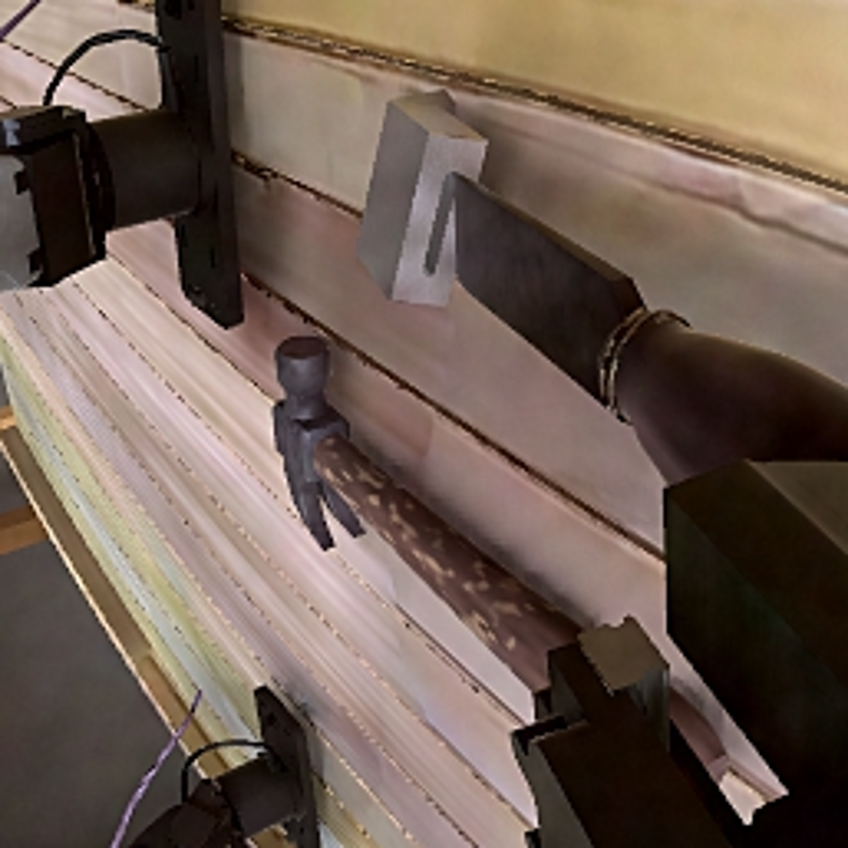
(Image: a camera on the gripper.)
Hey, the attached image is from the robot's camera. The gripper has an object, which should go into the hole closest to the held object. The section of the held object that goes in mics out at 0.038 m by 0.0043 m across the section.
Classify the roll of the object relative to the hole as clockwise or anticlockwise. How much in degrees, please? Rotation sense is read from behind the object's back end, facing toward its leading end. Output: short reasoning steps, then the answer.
Across its leading end, its midline runs from (453, 171) to (457, 279)
Matched to the hole, that would run from (467, 171) to (444, 279)
So it's rolled about 15° anticlockwise
Final answer: anticlockwise, 15°
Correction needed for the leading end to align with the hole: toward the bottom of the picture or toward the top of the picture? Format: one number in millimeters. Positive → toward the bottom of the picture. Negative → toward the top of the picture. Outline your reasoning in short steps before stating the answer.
Leading end at (455, 226), hole at (440, 225)
Gap along the axis ≈ 15.8 mm
Pushed straight in, it lands at (440, 210)
Its miss has a component of 14.1 px toward the top of the picture
Scale that way ≈ 2.71 px/mm
Offset = 14.1 / 2.71 = 5.2 mm
Final answer: +5.2
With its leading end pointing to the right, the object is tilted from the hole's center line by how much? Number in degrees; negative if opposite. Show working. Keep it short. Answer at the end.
Leading end at (455, 226)
50 mm back along its center line: (520, 272)
If it were straight, that would be at (514, 285)
The difference has a component of 5.6 px to the right
At about 3.23 px/mm, that's 5.6 / 3.23 = 1.7 mm
Its back end leans asin(1.7 / 50) = 2° that way, so its leading end points to the left
Final answer: -2
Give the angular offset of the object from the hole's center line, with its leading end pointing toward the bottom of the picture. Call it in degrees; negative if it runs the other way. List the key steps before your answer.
Leading end at (455, 226)
50 mm back along its center line: (520, 272)
If it were straight, that would be at (514, 285)
The difference has a component of 12.0 px toward the top of the picture
At about 3.2 px/mm, that's 12.0 / 3.2 = 3.8 mm
Its back end leans asin(3.8 / 50) = 4° that way, so its leading end points toward the bottom of the picture
Final answer: +4
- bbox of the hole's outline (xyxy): [421, 170, 459, 277]
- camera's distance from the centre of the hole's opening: 34.4 cm
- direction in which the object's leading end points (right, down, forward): [-0.33, -0.31, 0.89]
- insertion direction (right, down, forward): [-0.30, -0.38, 0.87]
